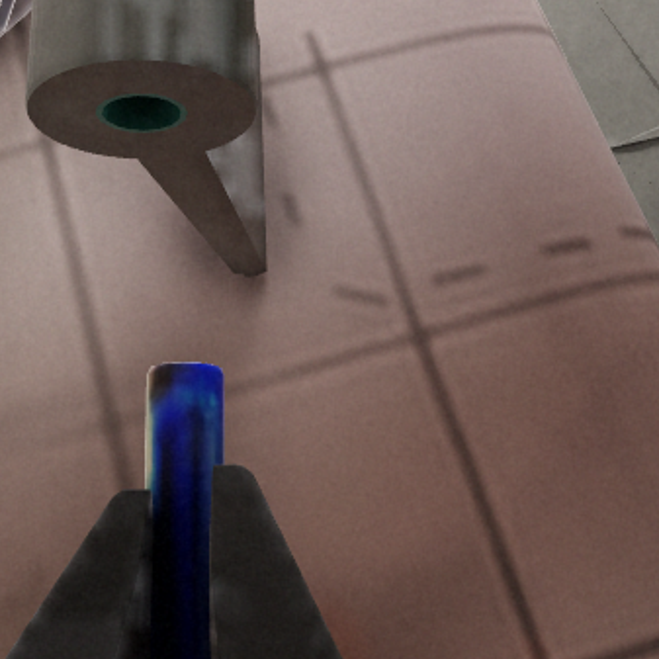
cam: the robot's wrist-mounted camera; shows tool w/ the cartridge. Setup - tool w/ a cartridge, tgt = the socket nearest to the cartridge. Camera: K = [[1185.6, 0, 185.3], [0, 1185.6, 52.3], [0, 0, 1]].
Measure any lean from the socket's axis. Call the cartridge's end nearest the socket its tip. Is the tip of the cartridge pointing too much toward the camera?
Yes

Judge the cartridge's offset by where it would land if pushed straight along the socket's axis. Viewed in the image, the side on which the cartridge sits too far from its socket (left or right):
Right

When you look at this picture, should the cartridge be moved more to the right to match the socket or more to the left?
left

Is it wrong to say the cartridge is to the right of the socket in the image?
No

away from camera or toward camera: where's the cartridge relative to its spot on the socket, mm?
toward camera, 7.4 mm
